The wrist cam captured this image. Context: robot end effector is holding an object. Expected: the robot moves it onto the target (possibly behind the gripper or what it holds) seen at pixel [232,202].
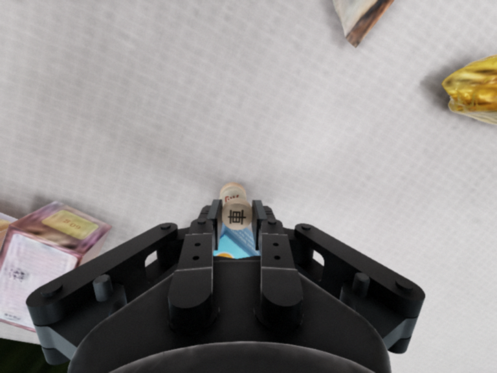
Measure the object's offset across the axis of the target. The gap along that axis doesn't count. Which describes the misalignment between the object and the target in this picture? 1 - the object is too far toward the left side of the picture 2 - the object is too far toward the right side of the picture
2
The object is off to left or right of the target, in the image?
Right
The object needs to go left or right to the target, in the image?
Left
